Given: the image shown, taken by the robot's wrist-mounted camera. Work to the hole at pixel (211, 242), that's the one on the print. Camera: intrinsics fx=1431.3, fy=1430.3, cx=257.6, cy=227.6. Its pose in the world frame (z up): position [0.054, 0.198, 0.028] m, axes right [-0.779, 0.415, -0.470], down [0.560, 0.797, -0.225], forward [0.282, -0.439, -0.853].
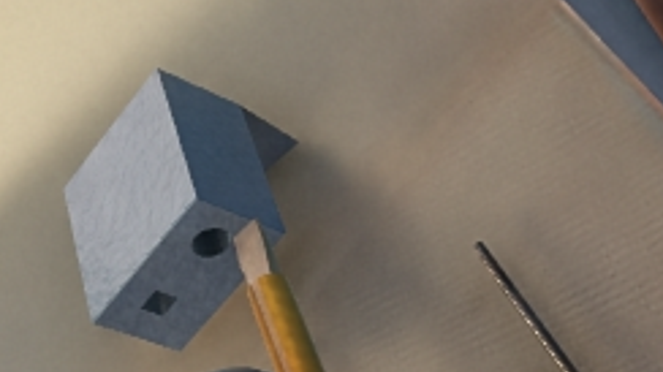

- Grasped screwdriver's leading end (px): (245, 229)
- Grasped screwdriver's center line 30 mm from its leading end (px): (296, 347)
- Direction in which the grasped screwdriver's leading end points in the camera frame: [-0.29, -0.65, 0.70]
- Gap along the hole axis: 0.2 cm
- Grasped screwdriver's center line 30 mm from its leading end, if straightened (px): (286, 351)
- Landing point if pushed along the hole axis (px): (242, 221)

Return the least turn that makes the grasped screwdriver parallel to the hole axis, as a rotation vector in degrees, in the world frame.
[1, 1, -3]

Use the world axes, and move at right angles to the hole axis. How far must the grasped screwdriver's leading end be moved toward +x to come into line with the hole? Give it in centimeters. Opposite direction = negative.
0.7

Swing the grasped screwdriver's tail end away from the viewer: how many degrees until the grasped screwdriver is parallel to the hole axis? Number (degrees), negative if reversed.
0

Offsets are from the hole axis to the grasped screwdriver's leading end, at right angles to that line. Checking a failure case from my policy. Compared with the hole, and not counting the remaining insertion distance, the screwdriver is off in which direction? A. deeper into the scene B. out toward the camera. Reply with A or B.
B

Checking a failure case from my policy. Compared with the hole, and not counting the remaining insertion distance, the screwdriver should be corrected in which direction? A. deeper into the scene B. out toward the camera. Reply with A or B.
A

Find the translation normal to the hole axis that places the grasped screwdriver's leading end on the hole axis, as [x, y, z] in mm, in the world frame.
[7.2, -0.1, 0.3]

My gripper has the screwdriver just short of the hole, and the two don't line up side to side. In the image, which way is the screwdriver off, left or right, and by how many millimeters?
Right, 7 mm

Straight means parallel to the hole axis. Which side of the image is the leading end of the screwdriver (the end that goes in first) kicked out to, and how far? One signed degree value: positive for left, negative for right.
4°

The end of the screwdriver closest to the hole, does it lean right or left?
It leans left.

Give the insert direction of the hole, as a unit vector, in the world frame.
[0.00, -0.94, -0.34]
